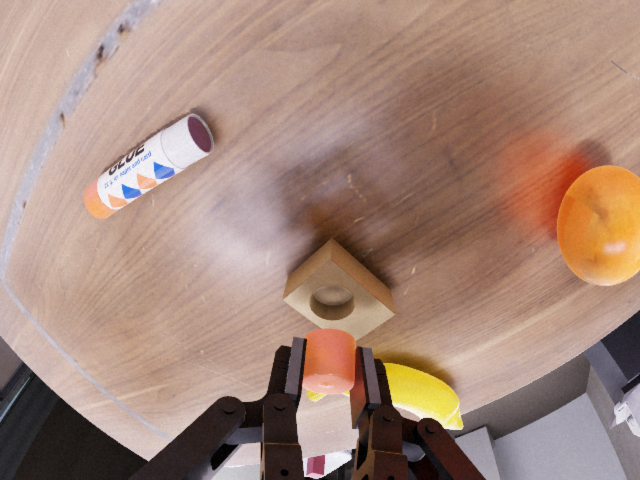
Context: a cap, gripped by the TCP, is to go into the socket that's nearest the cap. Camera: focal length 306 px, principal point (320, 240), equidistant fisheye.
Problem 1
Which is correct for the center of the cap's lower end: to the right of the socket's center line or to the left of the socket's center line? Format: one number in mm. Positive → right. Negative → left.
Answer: -0.5
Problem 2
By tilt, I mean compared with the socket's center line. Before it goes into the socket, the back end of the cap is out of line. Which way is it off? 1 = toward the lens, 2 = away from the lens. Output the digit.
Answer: 2
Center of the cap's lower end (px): (329, 342)
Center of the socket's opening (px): (332, 303)
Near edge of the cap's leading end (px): (330, 328)
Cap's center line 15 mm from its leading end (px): (327, 367)
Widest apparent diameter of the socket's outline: 46 px
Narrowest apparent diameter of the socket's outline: 35 px
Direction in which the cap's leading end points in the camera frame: [0.08, -0.64, 0.76]
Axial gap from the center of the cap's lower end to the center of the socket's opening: 32.3 mm
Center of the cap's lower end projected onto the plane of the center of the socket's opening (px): (331, 303)
